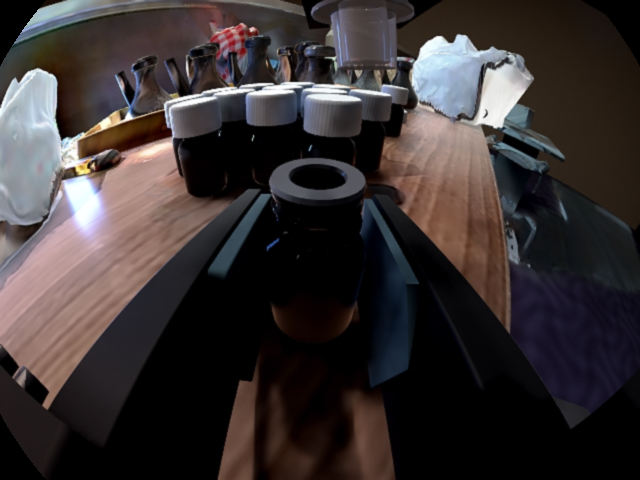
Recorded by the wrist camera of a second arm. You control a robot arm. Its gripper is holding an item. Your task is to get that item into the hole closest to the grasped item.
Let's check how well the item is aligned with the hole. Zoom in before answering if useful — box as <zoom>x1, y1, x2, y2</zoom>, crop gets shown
<zoom>190, 0, 500, 310</zoom>
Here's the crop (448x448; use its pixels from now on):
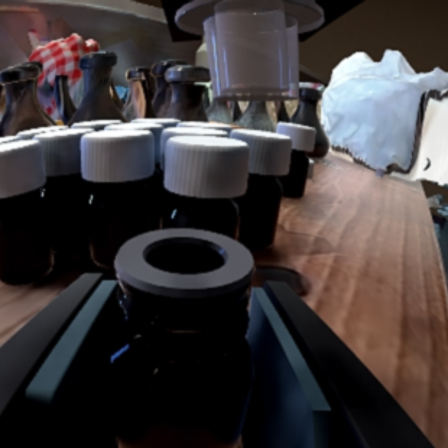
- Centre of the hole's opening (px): (185, 253)
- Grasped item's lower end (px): (256, 98)
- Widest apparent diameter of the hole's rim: 81 px
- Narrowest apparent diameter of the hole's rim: 35 px
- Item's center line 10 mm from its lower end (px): (250, 21)
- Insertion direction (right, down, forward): [-0.05, 0.76, 0.65]
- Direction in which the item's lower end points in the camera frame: [0.08, 0.83, 0.56]
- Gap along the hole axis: 21 mm
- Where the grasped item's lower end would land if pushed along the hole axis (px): (238, 254)

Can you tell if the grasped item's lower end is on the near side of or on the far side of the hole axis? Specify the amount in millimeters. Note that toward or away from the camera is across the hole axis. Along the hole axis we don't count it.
Far side, 1 mm

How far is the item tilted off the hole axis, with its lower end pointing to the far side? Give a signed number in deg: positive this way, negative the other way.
-6

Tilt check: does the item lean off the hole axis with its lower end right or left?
Right

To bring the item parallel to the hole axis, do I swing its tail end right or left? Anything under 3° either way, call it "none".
Right
